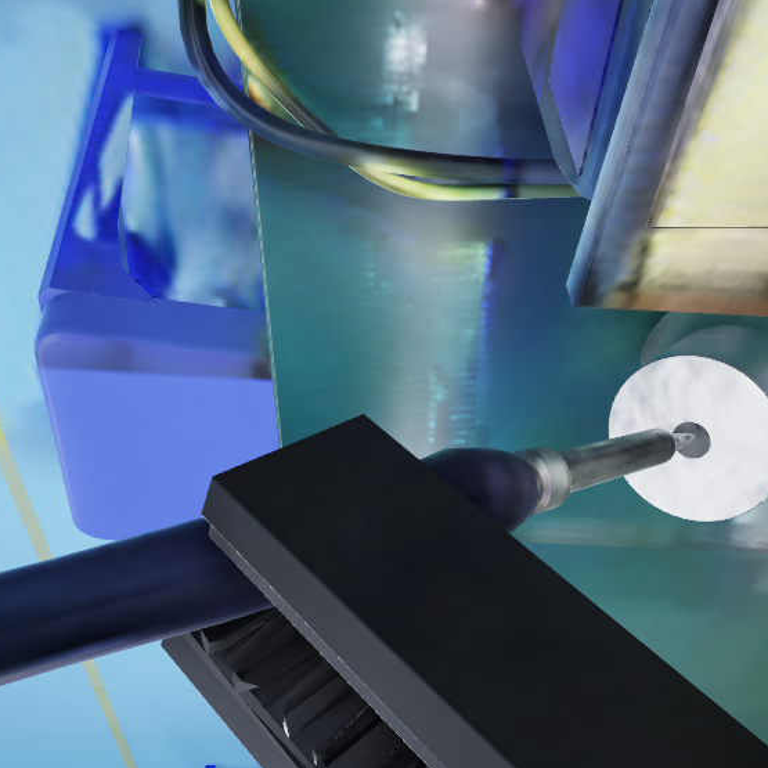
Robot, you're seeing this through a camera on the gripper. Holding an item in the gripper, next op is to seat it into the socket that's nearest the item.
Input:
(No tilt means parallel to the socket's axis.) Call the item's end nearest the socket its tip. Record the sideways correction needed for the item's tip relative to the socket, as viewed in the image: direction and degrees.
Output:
Left, 12.0°
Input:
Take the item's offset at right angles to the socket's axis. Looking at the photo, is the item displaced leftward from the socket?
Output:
No
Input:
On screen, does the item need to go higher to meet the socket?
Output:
No
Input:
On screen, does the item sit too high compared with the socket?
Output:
Yes
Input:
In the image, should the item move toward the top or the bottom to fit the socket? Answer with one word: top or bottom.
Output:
bottom
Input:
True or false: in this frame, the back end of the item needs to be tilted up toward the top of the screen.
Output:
False
